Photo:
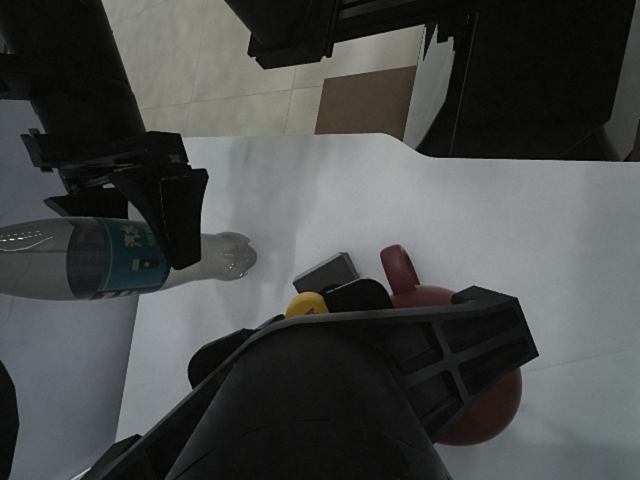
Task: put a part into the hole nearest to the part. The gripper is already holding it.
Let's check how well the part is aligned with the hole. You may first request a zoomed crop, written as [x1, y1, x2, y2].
[240, 240, 380, 380]
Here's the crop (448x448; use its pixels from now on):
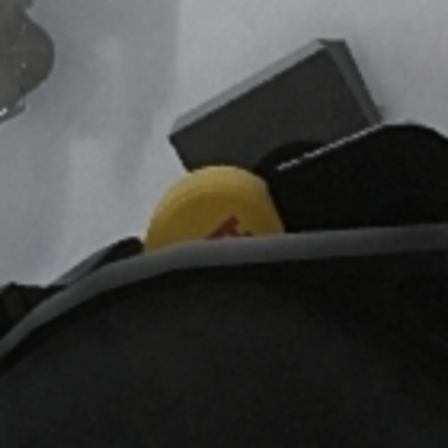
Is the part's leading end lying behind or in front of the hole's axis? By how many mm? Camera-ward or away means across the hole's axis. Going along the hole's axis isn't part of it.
In front, 5 mm
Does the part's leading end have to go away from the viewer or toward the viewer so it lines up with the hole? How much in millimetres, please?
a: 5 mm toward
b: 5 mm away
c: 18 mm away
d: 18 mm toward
b
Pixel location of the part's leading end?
[220, 236]
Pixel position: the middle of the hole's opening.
[304, 200]
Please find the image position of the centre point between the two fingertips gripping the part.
[225, 253]
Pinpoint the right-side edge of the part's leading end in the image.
[289, 226]
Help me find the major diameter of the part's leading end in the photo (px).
142 px
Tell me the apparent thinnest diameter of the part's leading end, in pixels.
139 px
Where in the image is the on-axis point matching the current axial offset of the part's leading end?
[319, 245]
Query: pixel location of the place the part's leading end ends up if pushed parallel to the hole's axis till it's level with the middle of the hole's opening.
[222, 193]
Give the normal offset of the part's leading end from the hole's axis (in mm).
22 mm
